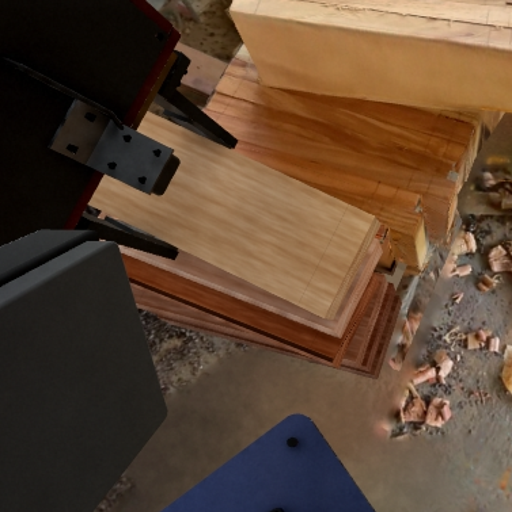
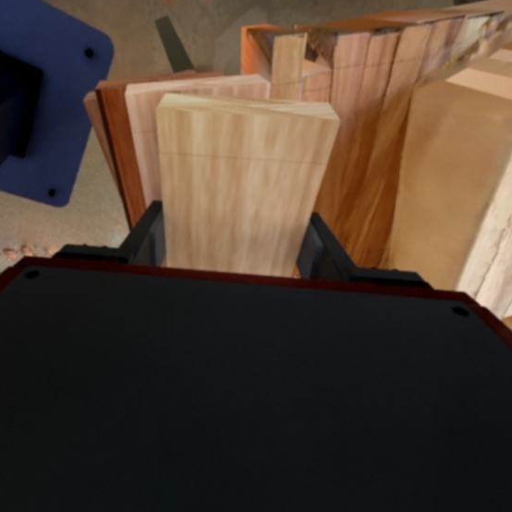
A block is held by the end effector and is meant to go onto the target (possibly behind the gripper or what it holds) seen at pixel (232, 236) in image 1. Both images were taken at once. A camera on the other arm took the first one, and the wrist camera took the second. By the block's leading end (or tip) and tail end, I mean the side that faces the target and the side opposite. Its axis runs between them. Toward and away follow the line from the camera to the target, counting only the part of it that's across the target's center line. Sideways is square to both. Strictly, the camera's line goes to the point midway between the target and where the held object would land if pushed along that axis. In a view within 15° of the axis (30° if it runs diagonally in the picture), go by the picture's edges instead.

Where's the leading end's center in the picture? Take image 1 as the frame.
(232, 212)
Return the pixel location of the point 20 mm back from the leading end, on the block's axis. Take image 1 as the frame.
(218, 204)
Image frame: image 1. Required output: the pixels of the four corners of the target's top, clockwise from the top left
(143, 152), (379, 239), (333, 331), (85, 233)
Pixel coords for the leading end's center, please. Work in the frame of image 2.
(228, 252)
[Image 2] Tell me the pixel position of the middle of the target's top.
(207, 240)
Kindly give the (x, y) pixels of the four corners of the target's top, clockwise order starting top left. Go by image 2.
(124, 94), (271, 82), (252, 319), (170, 332)
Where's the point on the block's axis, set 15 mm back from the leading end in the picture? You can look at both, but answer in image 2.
(228, 269)
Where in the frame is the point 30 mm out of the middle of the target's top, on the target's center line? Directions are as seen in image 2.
(214, 270)
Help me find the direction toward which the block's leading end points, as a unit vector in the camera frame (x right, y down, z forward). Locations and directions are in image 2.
[0.08, -0.64, 0.77]
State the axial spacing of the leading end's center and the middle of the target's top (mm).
15.2 mm
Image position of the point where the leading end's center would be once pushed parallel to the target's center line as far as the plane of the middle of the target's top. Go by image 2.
(224, 238)
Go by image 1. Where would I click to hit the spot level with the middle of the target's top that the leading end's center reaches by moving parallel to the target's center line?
(241, 222)
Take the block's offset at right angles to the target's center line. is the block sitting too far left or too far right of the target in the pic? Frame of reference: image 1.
too far right
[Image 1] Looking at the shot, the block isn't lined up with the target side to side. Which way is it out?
Right
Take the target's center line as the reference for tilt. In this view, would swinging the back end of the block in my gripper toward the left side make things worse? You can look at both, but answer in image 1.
Yes
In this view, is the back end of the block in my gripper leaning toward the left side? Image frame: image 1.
Yes
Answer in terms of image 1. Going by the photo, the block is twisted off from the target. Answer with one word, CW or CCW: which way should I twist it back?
CCW
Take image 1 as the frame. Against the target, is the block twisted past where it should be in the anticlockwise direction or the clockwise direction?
clockwise
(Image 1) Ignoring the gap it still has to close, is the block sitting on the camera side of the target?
No
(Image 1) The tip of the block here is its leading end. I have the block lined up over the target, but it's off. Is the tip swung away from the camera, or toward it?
Away from the camera.
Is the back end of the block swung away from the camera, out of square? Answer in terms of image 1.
No
